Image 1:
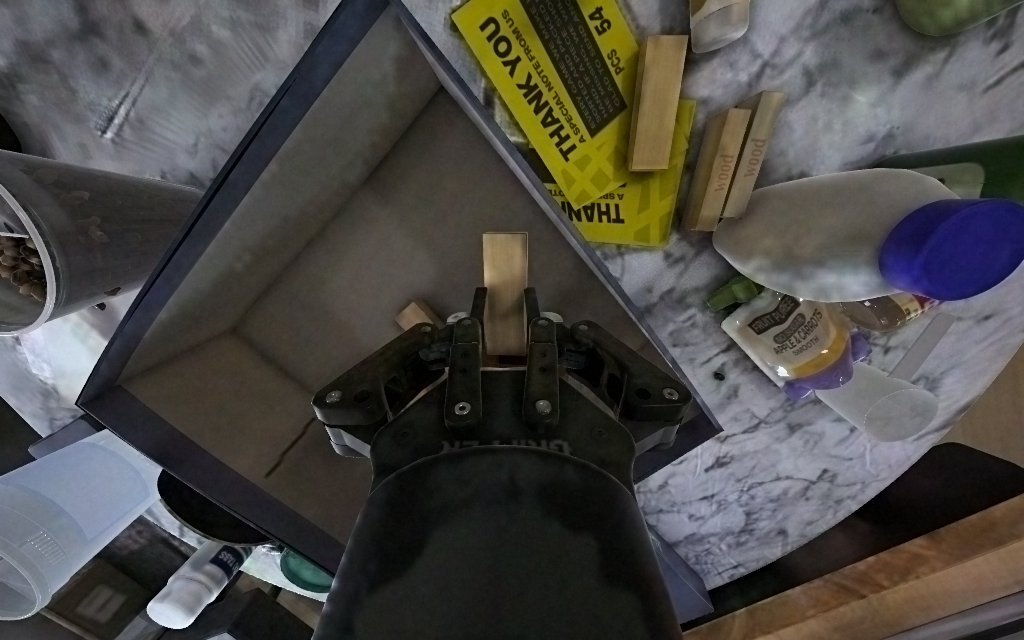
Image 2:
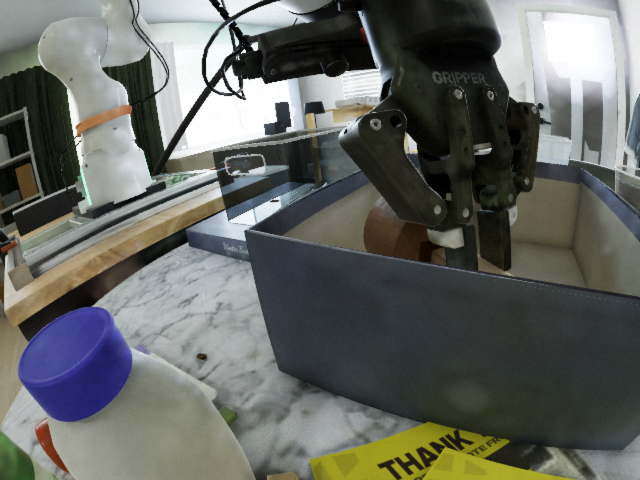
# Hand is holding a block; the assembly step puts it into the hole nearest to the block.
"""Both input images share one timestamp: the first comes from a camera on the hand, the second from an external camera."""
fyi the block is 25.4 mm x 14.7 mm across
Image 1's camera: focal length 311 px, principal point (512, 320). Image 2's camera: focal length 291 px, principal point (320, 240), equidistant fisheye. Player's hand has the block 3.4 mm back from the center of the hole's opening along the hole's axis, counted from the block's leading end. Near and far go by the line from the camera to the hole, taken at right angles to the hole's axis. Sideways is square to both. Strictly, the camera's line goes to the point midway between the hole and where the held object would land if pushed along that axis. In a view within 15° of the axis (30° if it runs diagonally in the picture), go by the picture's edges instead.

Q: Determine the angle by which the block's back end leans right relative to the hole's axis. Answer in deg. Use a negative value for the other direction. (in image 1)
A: -0.6

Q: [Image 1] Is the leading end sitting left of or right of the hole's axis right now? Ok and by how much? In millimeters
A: 6 mm left

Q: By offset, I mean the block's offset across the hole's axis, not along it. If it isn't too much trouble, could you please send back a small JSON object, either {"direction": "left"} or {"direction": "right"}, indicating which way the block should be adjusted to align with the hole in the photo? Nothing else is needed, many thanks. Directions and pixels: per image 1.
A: {"direction": "right"}

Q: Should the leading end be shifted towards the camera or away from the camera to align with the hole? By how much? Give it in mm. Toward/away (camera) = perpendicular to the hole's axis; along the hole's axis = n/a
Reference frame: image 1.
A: 5 mm towards

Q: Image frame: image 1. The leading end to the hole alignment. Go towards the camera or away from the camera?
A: Towards
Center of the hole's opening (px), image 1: (516, 358)
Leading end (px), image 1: (507, 350)
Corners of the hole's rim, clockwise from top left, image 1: (498, 352), (537, 354), (536, 366), (494, 363)
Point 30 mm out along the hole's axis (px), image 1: (517, 315)
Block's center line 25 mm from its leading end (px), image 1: (506, 315)
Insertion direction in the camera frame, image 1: [0.00, 0.94, 0.34]
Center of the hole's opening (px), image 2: (435, 250)
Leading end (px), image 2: (445, 255)
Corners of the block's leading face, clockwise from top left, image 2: (431, 250), (459, 242), (457, 260), (429, 269)
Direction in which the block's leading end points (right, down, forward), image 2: [-0.30, -0.37, 0.88]
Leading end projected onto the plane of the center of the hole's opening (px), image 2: (442, 253)
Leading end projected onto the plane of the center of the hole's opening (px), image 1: (507, 355)

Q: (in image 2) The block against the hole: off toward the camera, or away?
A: away
